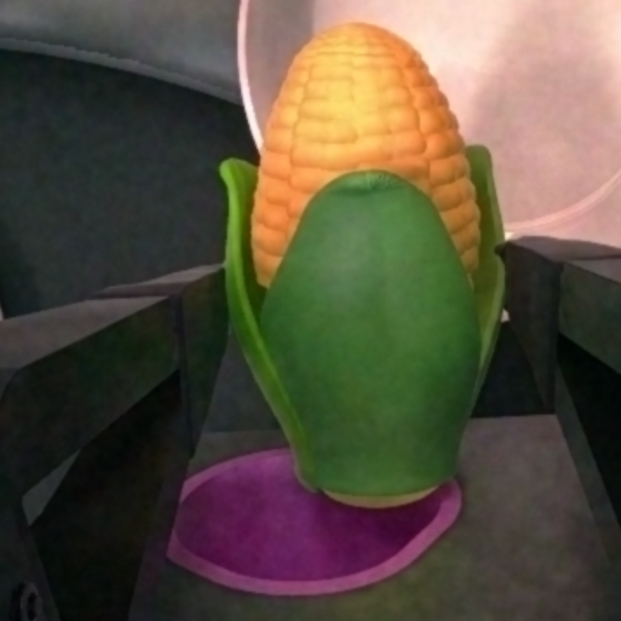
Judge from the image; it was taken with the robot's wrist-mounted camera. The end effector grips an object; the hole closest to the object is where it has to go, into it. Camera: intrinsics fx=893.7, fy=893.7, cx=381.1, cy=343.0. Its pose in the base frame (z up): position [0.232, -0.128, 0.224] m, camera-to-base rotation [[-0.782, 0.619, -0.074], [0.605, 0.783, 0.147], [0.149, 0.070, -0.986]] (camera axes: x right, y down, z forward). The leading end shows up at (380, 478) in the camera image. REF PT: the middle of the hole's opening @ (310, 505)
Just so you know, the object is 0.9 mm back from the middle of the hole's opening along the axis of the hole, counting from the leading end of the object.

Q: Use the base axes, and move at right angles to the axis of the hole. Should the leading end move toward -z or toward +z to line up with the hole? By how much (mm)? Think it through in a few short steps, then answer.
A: Move to the right ≈ -12.8 mm, along [-0.83, 0.56, 0.09]
Move away from the viewer ≈ -6.2 mm, along [-0.21, -0.15, -0.96]
z: -12.8 × 0.09 + -6.2 × -0.96 = 4.8 mm
Final answer: +z, 4.8 mm
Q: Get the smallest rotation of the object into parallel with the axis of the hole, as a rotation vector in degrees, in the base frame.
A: [0, 0, 0]
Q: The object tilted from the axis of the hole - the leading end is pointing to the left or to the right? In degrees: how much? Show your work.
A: Leading end at (380, 478)
50 mm back along its center line: (366, 203)
If it were straight, that would be at (365, 203)
The difference has a component of 1.0 px to the right
At about 6.14 px/mm, that's 1.0 / 6.14 = 0.2 mm
Its tail end leans asin(0.2 / 50) = 0° that way
Final answer: 0 degrees
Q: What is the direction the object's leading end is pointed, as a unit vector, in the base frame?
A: [0.52, 0.81, -0.25]
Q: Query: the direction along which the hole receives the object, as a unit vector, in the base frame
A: [0.52, 0.82, -0.25]
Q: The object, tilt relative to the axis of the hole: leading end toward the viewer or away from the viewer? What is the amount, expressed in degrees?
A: 0 degrees
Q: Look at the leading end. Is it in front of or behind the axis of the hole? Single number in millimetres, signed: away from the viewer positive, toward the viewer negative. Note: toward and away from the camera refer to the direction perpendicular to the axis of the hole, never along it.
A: 6.2
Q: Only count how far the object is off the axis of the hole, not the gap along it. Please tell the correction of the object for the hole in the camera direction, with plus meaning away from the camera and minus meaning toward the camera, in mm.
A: -6.2 mm
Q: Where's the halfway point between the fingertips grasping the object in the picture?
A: (366, 269)
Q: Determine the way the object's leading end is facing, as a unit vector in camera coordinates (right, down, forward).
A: [0.05, 0.94, 0.33]
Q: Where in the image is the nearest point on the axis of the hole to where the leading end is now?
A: (309, 500)
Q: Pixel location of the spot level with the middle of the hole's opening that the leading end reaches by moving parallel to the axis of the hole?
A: (380, 482)
